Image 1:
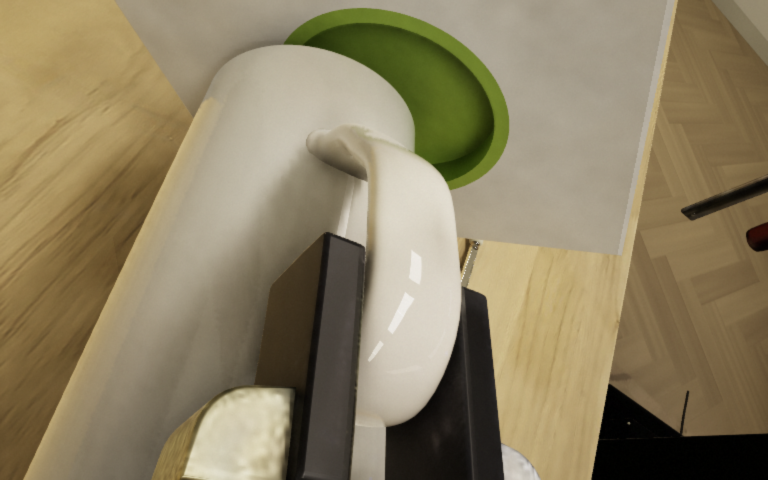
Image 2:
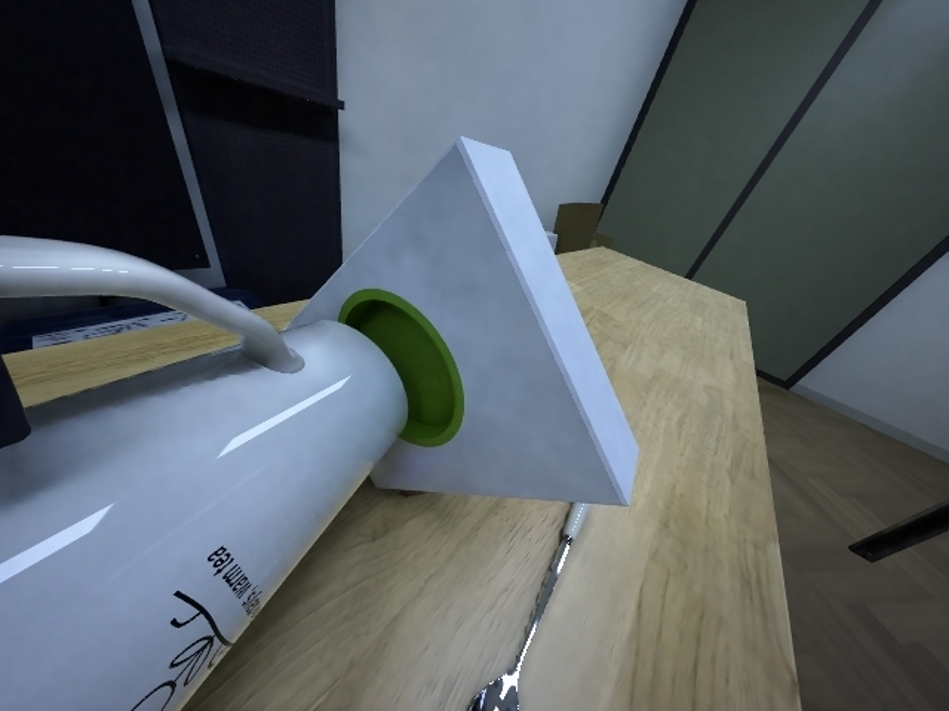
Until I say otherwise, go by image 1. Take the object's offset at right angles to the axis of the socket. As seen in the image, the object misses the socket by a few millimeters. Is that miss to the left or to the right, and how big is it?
To the left, 21.6 mm
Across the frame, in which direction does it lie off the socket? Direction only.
left
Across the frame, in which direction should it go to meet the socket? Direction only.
right
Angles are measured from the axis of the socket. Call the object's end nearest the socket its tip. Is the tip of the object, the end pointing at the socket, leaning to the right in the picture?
No
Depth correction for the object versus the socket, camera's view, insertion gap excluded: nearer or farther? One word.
nearer
